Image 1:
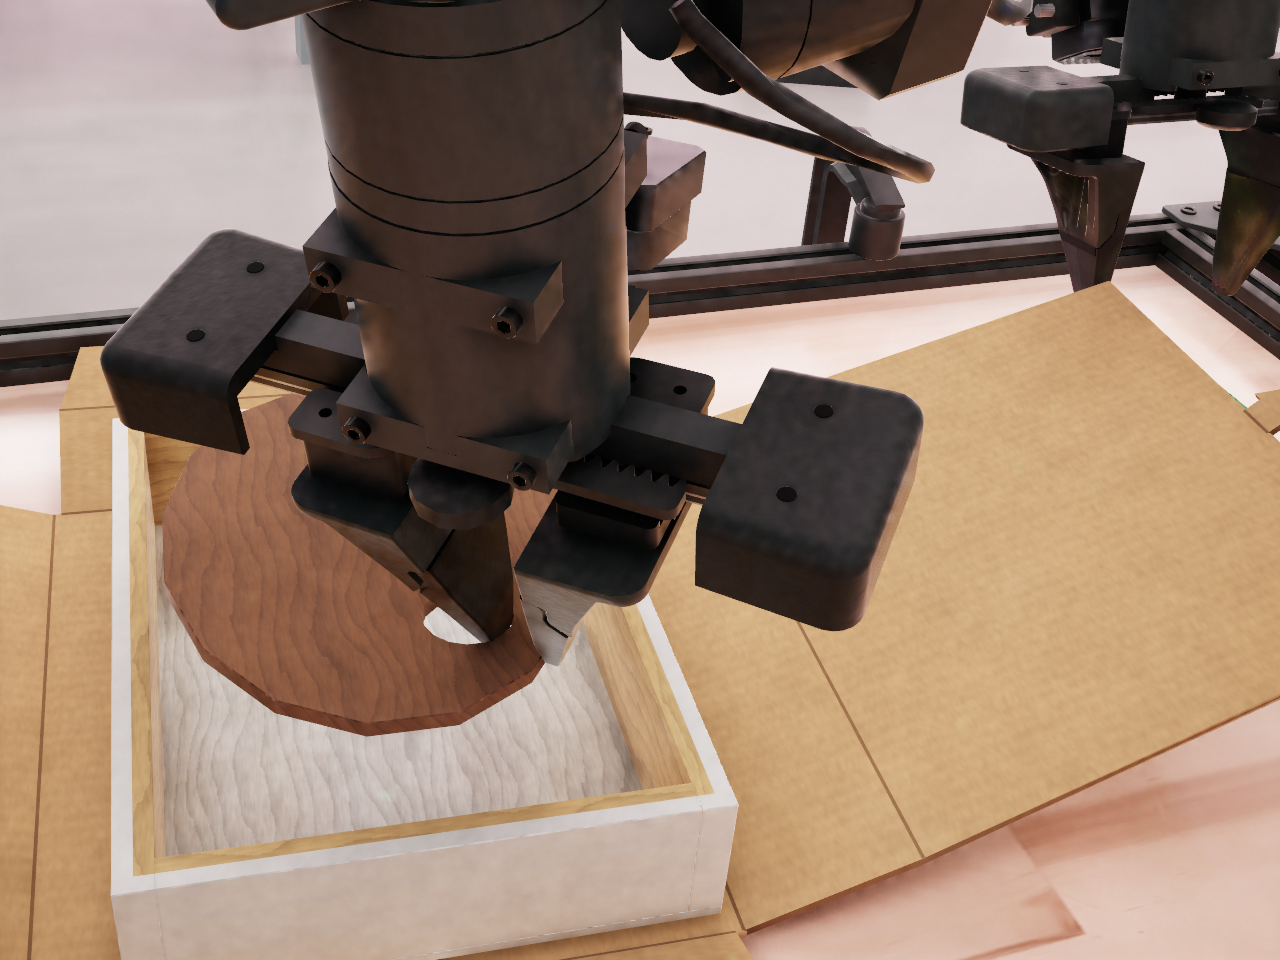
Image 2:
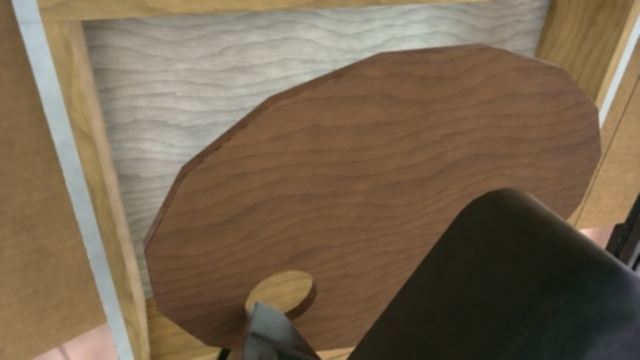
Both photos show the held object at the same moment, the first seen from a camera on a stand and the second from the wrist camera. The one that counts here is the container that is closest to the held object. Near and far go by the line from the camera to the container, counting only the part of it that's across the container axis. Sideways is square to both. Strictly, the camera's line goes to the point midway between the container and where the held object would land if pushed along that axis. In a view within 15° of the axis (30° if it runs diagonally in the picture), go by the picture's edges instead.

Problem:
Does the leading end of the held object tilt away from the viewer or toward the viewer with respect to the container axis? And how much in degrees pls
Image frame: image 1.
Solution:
Toward, 1°
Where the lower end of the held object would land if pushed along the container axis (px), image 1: (372, 597)
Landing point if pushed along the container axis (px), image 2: (375, 182)
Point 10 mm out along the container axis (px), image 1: (383, 559)
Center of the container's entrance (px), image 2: (385, 188)
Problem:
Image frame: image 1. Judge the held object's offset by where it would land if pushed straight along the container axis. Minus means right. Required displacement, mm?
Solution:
-3 mm
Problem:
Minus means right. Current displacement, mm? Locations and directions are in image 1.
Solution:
3 mm
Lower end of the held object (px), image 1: (371, 540)
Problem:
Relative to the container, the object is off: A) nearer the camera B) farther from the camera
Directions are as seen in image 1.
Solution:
A
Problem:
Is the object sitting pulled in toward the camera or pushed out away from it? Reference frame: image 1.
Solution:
Pulled in toward the camera, 5 mm.
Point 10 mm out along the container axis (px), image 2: (398, 203)
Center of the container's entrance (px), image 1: (384, 585)
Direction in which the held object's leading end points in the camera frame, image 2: [-0.38, -0.52, 0.77]
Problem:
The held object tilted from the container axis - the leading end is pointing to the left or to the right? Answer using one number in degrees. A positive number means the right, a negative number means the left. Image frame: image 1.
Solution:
0
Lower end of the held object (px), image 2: (403, 214)
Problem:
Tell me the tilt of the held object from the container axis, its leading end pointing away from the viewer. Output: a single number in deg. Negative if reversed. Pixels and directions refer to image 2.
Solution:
-1
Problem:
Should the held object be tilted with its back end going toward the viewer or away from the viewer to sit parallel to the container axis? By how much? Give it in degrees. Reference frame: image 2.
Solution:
Toward, 1°
